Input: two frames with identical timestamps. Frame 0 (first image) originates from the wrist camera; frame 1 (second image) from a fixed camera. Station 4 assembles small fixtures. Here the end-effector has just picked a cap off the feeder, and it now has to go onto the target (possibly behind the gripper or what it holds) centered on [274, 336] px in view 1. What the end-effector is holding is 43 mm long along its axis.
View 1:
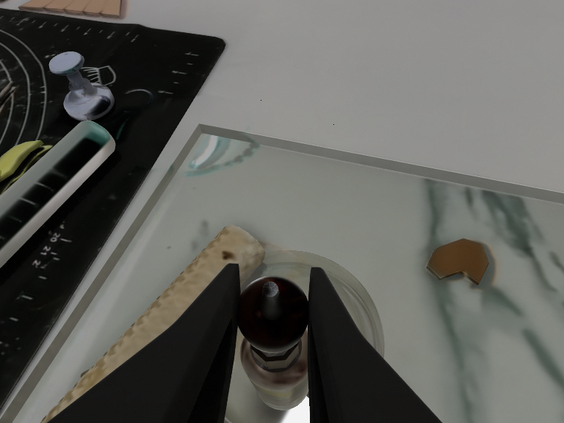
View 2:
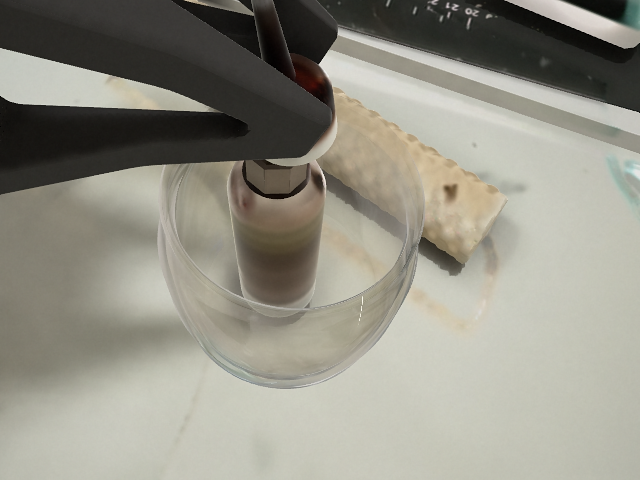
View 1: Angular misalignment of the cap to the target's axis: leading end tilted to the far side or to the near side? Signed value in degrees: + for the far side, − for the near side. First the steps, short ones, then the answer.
Leading end at (273,318)
30 mm back along its center line: (271,300)
If it were straight, that would be at (265,278)
The difference has a component of 21.3 px to the near side
At about 3.87 px/mm, that's 21.3 / 3.87 = 5.5 mm
Its back end leans asin(5.5 / 30) = 11° that way, so its leading end points to the far side
=> 11

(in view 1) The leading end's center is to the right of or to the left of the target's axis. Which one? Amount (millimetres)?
right, 0.9 mm

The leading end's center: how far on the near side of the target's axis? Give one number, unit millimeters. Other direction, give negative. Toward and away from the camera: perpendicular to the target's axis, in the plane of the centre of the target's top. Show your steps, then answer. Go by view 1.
View 1: leading end at (273,318), target at (274,336)
View 2: leading end at (294,131), target at (276,144)
Let g be the gap along the axis, d the offset away from view 1's camera, and s the offset to the right in view 1
s ≈ 0.9 mm
In view 1 it looks 5.1 mm out along the axis: 0.28 g + 0.96 d - 0.01 s = 5.1
In view 2 it looks 2.9 mm out along the axis: 0.61 g + 0.15 d - 0.78 s = 2.9
Solving: g = 5.0 mm, d = 3.9 mm
=> -3.9
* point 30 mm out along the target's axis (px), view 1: (266,301)
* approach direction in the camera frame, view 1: [0.05, 0.55, 0.83]
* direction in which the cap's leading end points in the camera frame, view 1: [0.00, 0.40, 0.92]
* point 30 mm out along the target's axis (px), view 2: (278,49)
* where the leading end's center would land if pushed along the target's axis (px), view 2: (293,145)
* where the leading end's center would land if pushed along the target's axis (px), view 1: (274,323)

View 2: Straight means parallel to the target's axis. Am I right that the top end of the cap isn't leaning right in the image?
Yes
